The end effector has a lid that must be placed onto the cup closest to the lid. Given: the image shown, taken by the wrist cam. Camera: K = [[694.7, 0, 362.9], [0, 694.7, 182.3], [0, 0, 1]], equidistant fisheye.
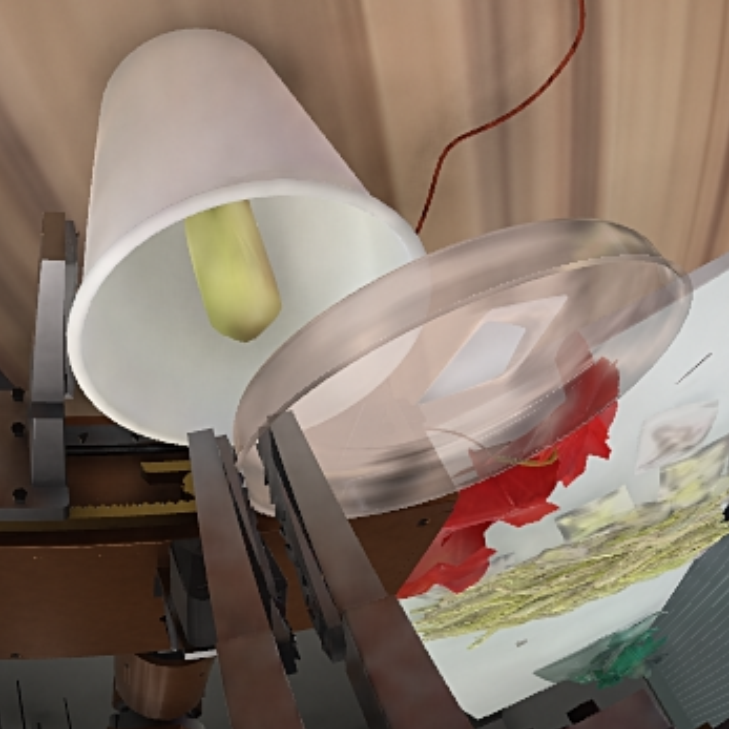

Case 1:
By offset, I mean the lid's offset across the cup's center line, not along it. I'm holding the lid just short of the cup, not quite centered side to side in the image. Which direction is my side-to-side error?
Rightward.
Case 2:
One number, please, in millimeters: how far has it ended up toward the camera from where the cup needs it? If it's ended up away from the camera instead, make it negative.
-15 mm
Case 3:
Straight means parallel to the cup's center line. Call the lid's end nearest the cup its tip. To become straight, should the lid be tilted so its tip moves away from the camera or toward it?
It should be tilted so its tip moves away from the camera.
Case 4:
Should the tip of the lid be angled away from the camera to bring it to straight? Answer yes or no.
yes
